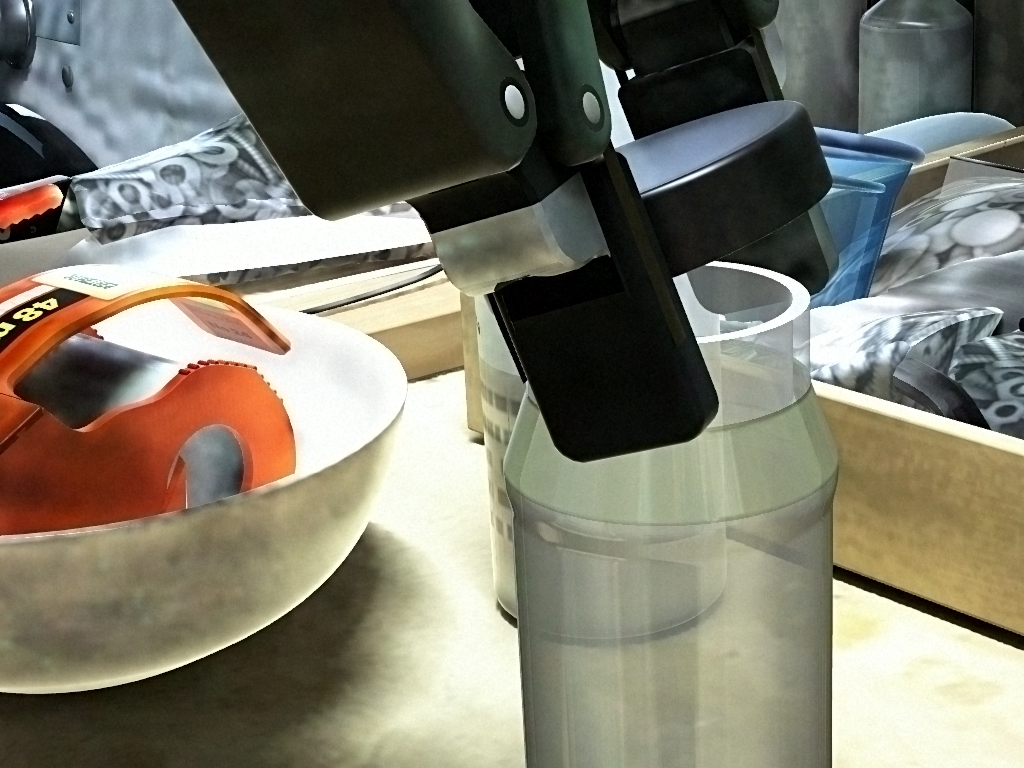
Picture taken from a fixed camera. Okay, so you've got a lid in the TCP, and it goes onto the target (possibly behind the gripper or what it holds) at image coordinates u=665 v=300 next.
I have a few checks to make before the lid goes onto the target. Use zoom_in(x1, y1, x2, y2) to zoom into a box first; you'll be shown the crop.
zoom_in(320, 10, 940, 630)
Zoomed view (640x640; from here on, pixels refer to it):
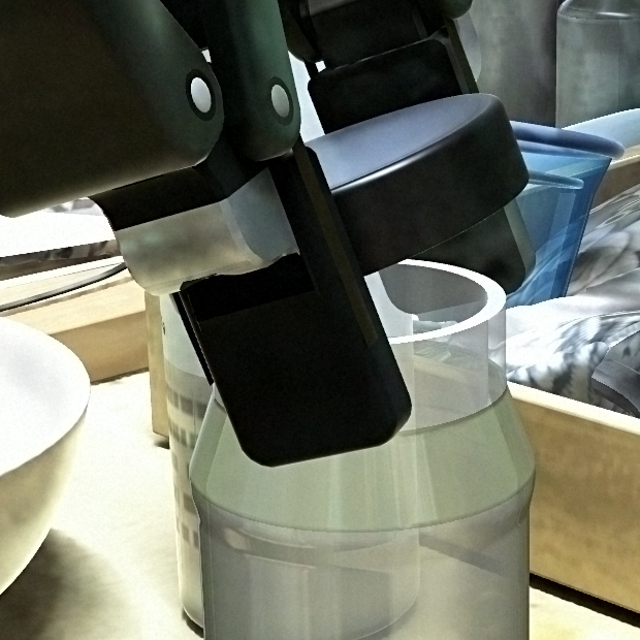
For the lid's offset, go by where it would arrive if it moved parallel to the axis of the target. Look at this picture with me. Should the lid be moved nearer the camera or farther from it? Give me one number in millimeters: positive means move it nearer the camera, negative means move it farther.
-5 mm
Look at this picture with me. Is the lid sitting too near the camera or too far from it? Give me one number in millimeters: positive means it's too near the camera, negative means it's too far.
+5 mm
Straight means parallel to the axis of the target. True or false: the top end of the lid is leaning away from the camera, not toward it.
True
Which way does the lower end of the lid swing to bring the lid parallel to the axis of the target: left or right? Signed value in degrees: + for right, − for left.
-19
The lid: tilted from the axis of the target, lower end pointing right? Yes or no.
yes
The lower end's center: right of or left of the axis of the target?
left
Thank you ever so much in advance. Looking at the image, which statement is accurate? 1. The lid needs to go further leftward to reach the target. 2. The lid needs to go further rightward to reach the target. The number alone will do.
2
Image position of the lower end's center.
[350, 242]
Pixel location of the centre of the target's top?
[356, 299]
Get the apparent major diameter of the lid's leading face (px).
378 px
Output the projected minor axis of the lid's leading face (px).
69 px
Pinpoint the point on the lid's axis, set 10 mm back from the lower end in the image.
[323, 172]
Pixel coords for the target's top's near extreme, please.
[358, 346]
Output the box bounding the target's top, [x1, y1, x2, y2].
[209, 258, 505, 346]
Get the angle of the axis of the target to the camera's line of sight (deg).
73°
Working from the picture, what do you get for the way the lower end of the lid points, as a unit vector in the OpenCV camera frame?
[0.36, 0.91, 0.22]
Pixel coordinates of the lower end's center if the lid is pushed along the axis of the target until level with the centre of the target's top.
[352, 309]
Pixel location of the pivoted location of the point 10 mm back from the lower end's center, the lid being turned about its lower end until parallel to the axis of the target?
[348, 168]
